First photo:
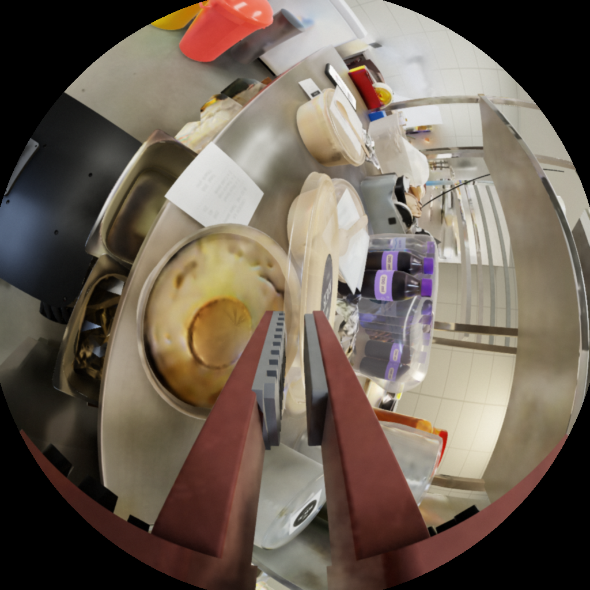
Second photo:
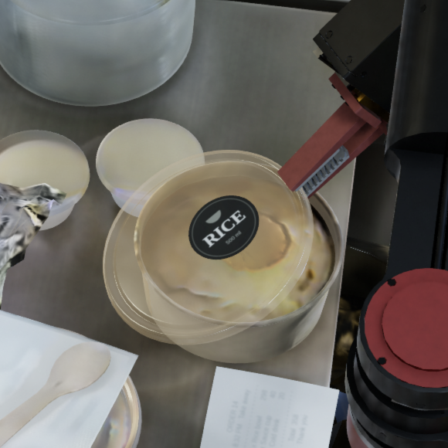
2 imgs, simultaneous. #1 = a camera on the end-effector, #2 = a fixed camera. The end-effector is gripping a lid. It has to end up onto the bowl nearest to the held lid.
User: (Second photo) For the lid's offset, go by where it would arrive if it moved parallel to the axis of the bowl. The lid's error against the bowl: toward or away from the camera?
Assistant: Toward
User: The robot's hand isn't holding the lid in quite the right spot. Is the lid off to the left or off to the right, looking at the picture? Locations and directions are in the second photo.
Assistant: It's off to the left.
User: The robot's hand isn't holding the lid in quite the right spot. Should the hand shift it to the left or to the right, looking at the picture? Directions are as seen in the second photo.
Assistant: It should shift it to the right.
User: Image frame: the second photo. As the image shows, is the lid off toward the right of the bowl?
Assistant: No
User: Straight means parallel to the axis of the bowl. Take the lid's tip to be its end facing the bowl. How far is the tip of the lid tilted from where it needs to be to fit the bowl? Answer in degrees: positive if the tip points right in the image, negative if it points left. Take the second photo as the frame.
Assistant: +22.1°
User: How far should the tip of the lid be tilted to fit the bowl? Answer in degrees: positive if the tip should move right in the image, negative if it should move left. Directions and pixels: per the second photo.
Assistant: -22.1°
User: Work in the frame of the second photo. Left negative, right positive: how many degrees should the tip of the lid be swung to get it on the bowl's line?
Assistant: -22.1°
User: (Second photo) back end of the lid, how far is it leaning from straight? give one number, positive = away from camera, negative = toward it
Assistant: -6.4°
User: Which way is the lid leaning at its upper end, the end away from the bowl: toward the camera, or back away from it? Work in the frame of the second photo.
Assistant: Toward the camera
